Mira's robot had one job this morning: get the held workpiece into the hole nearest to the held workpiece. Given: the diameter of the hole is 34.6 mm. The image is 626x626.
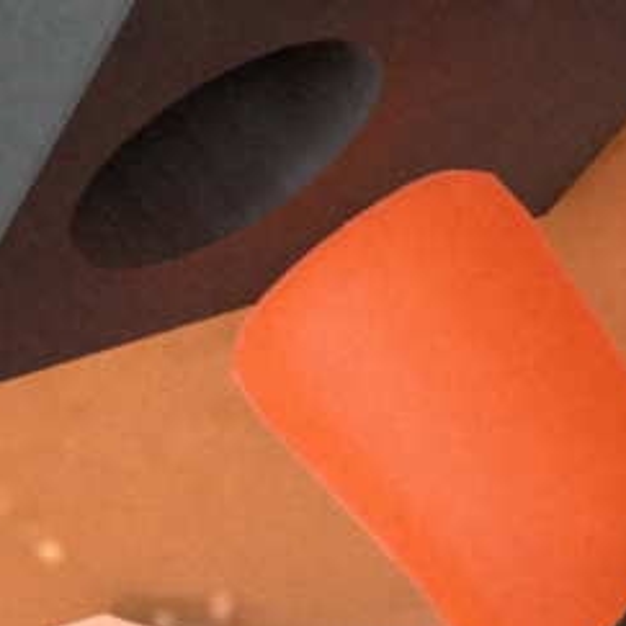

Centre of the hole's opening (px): [230, 159]
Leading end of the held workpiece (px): [351, 259]
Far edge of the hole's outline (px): [269, 212]
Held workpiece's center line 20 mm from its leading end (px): [473, 414]
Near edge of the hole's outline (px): [184, 94]
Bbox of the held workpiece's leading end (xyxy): [224, 159, 474, 355]
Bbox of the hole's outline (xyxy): [67, 38, 383, 270]
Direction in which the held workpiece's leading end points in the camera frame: [-0.62, -0.78, 0.03]
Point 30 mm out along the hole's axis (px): [401, 409]
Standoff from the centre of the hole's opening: 0.012 m
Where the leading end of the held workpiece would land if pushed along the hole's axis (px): [287, 166]
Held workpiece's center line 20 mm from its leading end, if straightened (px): [461, 418]
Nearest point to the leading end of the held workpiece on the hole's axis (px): [297, 256]
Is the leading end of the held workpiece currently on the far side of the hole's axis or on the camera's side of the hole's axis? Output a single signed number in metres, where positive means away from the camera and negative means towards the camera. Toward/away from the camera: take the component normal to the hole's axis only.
+0.010
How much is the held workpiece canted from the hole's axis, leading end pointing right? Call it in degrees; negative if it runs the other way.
-4
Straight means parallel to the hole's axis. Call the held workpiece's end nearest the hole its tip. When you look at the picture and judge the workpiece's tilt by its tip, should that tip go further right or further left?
The tip should go further right.
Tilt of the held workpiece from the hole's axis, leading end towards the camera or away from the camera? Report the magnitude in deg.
6° towards
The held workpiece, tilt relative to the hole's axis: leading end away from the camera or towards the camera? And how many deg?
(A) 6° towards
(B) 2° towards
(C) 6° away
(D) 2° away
A
